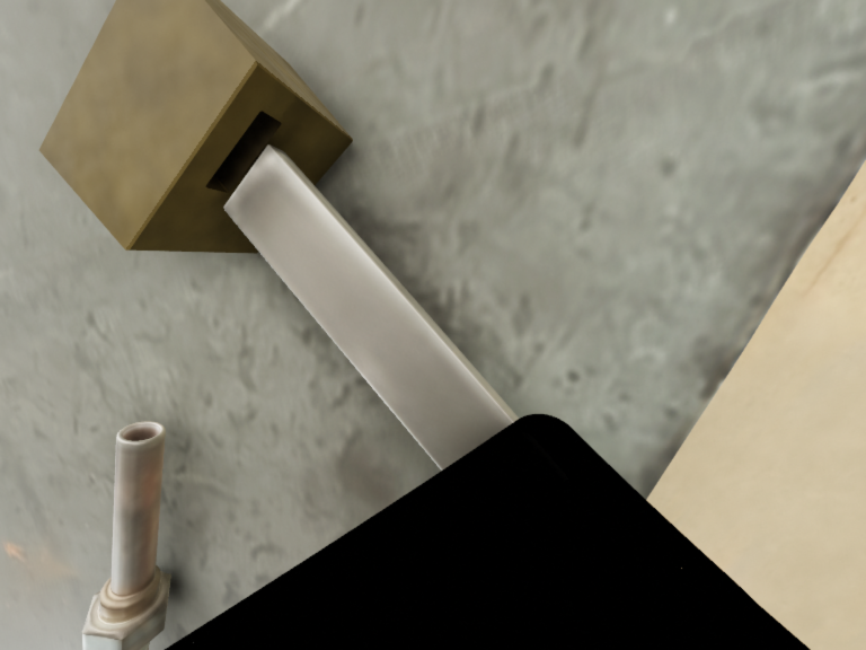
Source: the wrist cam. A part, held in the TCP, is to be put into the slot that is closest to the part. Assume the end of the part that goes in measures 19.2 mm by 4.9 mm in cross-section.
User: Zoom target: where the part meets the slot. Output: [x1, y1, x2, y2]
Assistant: [110, 50, 470, 410]
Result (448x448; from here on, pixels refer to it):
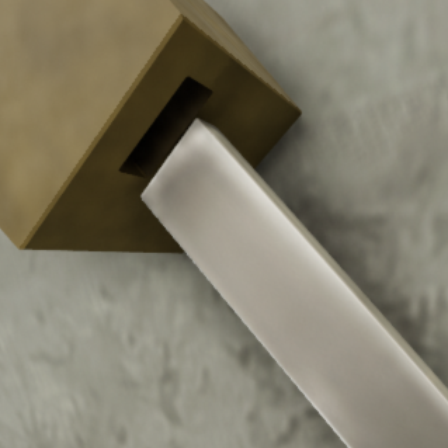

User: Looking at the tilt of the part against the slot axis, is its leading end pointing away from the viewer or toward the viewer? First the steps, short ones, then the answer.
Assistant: If it were straight, the part would be seen about 56° from end-on
It's seen about 52° from end-on
Its back end leans 56 - 52 = 4° toward the viewer, so its leading end points away from the viewer
=> away

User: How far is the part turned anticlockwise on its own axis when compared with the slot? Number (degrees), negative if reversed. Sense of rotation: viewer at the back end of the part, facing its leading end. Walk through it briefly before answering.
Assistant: Across its leading end, its midline runs from (148, 198) to (205, 119)
Matched to the slot, that would run from (148, 198) to (205, 119)
So it's rolled about 0°
=> 0

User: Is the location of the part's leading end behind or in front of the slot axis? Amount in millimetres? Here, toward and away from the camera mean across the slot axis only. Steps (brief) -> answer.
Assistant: Leading end at (176, 160), slot at (165, 131)
Gap along the axis ≈ 2.0 mm
Pushed straight in, it lands at (169, 152)
Its miss has a component of 19.1 px away from the viewer
Scale that way ≈ 4.05 px/mm
Offset = 19.1 / 4.05 = 4.7 mm
=> behind, 4.7 mm

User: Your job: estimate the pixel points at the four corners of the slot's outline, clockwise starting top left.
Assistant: (187, 75), (213, 91), (147, 178), (117, 171)

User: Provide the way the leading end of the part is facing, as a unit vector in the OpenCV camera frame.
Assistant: [-0.66, -0.75, 0.05]

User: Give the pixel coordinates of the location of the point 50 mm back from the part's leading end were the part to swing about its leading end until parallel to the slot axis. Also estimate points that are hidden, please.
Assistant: (351, 364)

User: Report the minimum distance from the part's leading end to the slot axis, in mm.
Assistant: 5.1 mm
